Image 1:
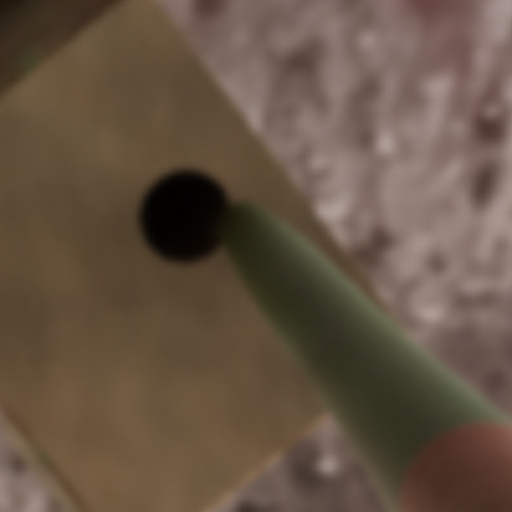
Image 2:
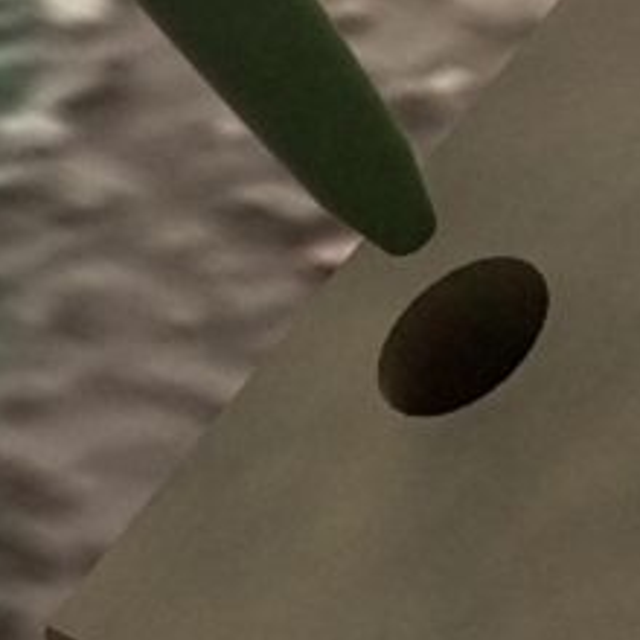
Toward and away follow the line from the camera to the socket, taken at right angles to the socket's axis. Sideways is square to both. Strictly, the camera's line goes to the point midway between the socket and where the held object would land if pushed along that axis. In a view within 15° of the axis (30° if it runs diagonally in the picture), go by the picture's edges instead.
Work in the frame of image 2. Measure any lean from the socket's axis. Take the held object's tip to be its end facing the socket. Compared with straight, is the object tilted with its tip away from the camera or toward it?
It's tilted with its tip away from the camera.
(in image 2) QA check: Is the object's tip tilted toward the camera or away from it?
The tip is tilted 6° away from the camera.
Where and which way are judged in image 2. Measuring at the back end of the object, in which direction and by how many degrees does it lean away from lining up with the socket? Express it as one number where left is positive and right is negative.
-3°
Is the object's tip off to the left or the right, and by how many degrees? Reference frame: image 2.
The left, 3°
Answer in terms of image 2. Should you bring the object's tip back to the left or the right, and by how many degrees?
The right, 3°
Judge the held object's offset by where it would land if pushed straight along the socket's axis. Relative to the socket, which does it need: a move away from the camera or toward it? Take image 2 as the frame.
toward
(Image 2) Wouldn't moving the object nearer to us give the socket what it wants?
Yes
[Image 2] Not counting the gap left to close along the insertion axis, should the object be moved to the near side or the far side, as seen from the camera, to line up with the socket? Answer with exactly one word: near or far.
near
